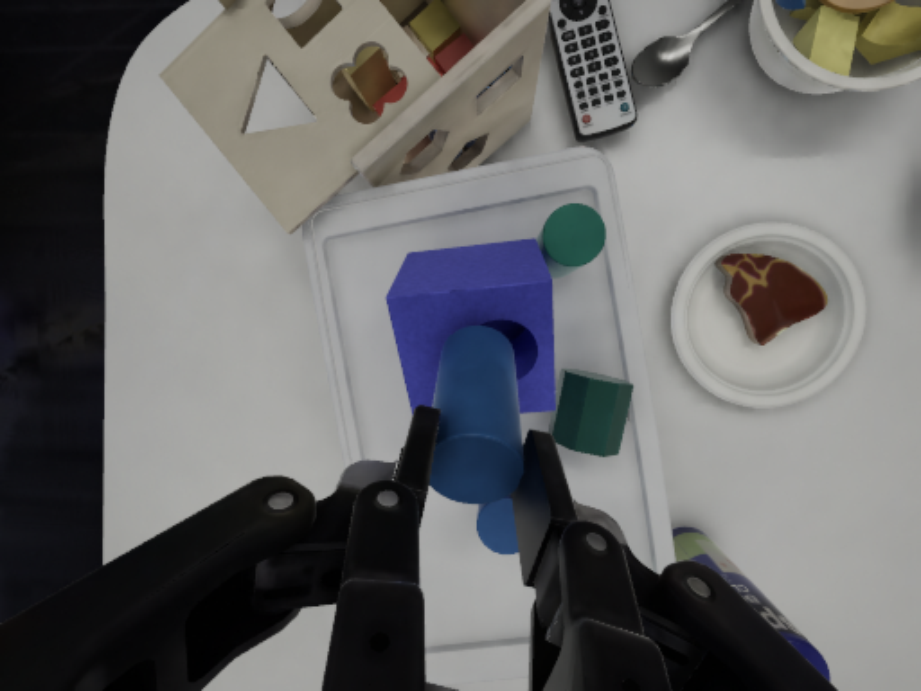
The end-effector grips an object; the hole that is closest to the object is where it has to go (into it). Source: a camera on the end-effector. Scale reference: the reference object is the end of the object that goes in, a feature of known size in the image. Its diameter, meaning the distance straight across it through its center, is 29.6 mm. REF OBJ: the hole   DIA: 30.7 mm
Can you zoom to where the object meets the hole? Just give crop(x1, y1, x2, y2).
crop(340, 270, 610, 540)
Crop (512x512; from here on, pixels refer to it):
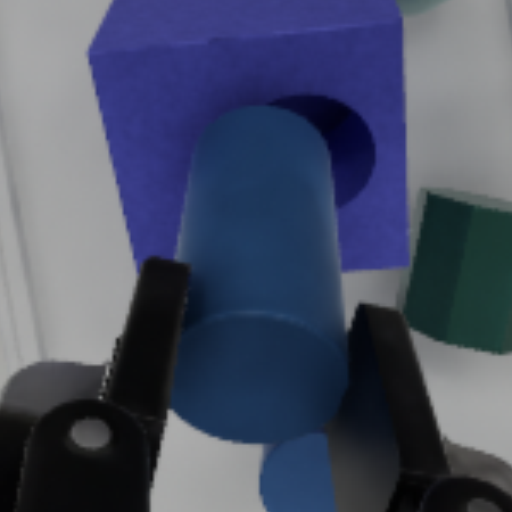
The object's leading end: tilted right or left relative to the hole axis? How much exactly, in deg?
Right, 1°
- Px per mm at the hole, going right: 4.6
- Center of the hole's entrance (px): (304, 157)
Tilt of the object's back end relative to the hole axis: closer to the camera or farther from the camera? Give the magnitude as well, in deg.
Farther, 3°
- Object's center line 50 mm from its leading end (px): (254, 336)
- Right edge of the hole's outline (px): (375, 155)
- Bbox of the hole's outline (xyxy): [234, 94, 375, 216]
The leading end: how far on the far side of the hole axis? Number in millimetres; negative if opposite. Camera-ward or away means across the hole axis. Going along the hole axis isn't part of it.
-1.0
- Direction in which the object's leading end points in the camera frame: [0.05, -0.54, 0.84]
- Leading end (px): (261, 163)
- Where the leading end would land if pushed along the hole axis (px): (261, 155)
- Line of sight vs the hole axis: 30°
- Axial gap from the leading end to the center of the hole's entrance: 3.8 mm
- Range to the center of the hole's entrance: 17.8 cm
